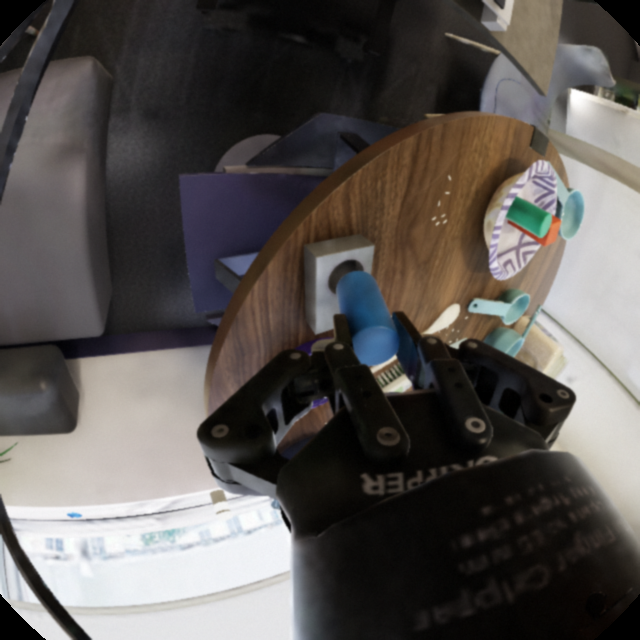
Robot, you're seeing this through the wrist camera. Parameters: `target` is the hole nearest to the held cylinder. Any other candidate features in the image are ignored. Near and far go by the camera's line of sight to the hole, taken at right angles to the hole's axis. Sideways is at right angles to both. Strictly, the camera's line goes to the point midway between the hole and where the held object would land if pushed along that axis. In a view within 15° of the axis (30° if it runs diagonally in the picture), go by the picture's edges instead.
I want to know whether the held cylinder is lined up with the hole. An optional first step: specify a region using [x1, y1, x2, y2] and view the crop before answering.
[300, 210, 490, 400]
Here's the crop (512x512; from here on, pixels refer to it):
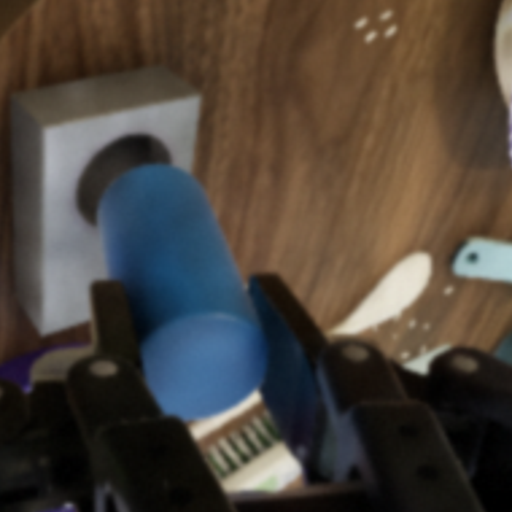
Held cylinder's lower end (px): (152, 212)
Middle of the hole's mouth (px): (125, 182)
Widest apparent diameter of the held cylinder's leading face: 113 px
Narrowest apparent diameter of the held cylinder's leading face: 95 px
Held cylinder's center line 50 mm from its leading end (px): (190, 339)
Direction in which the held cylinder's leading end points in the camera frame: [-0.06, -0.61, 0.79]
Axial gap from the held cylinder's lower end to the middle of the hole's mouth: 14.5 mm
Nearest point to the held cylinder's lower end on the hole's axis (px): (153, 211)
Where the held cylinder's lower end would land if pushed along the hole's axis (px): (124, 184)
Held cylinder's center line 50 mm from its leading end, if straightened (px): (270, 336)
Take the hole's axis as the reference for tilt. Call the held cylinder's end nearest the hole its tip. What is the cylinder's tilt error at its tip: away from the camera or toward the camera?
The tip is off by 18° away from the camera.
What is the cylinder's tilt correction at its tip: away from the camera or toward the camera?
The tip needs 18° toward the camera.
